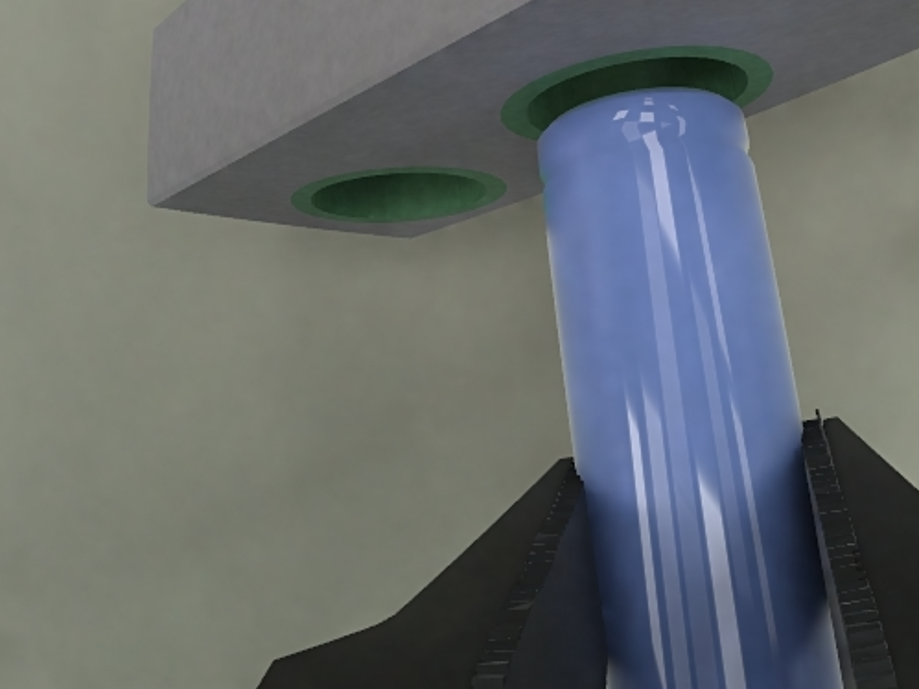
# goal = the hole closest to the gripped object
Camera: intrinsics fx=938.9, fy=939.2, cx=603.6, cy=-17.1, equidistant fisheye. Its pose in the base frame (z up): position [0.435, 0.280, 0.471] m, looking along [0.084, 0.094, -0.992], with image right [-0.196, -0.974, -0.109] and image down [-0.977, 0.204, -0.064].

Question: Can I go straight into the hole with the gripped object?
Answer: No. Swing the gripped object's rear end 3.0° away from the camera, pivoting on its leading end. Move the gripped object 2 mm away from the camera. Then slide it straight in.

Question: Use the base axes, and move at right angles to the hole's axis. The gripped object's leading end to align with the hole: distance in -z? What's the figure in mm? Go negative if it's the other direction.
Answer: +2

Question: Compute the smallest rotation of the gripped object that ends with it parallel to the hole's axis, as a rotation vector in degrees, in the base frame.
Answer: [0, -3, 0]

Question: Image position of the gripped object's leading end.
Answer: (639, 124)

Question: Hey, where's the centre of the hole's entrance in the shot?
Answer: (637, 101)

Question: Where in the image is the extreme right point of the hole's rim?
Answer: (748, 82)

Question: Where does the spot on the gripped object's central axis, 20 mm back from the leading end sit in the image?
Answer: (674, 354)

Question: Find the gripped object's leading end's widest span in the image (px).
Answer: 208 px

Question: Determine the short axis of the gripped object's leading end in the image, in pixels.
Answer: 72 px

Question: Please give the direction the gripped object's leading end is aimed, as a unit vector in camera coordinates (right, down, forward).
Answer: [-0.13, -0.86, 0.49]

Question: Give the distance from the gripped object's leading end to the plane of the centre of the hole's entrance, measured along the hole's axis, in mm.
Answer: 3 mm

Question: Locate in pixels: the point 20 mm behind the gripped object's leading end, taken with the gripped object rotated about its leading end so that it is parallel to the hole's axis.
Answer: (677, 354)

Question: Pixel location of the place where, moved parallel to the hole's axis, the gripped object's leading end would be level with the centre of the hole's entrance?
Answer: (634, 93)
